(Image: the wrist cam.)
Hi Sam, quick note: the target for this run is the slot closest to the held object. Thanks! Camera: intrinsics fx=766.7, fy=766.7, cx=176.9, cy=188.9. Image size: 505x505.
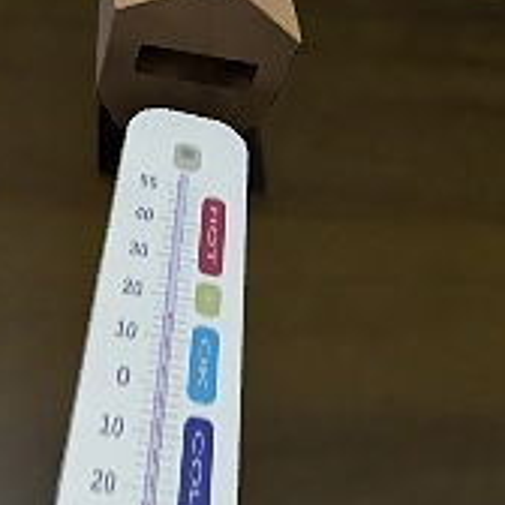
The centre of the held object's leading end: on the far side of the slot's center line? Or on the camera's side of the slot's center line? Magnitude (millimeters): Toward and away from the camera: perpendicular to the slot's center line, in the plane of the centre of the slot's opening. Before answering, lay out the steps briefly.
Leading end at (187, 125), slot at (196, 68)
Gap along the axis ≈ 13.1 mm
Pushed straight in, it lands at (185, 91)
Its miss has a component of 22.1 px away from the camera
Scale that way ≈ 2.88 px/mm
Offset = 22.1 / 2.88 = 7.7 mm
Answer: Far side, 7.7 mm

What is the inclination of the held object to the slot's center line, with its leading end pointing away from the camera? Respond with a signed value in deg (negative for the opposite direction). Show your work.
If it were straight, the held object would be seen about 44° from end-on
It's seen about 42° from end-on
Its rear end leans 44 - 42 = 2° towards the camera, so its leading end points away from the camera
Answer: 2

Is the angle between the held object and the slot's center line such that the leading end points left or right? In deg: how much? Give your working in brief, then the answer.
Leading end at (187, 125)
50 mm back along its center line: (170, 281)
If it were straight, that would be at (199, 286)
The difference has a component of 28.2 px left
At about 4.65 px/mm, that's 28.2 / 4.65 = 6.1 mm
Its rear end leans asin(6.1 / 50) = 7° that way, so its leading end points right
Answer: Right, 7°

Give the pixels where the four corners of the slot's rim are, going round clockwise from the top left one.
(140, 43), (259, 64), (248, 91), (132, 72)

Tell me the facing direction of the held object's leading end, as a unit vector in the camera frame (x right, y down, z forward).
[0.08, -0.73, 0.68]

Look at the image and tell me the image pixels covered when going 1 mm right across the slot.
3.8
